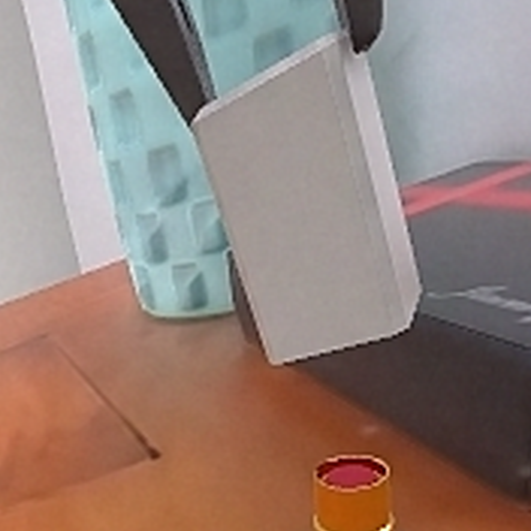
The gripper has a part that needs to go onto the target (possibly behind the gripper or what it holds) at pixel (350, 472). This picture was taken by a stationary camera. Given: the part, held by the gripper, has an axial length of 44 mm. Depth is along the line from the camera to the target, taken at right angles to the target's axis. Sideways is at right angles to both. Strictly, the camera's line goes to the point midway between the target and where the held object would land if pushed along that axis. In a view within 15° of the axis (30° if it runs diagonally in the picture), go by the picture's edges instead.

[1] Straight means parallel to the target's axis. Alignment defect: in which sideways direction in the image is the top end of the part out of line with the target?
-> Left
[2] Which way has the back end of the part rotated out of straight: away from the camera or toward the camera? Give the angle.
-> Away from the camera, 3°
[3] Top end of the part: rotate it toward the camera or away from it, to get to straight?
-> Toward
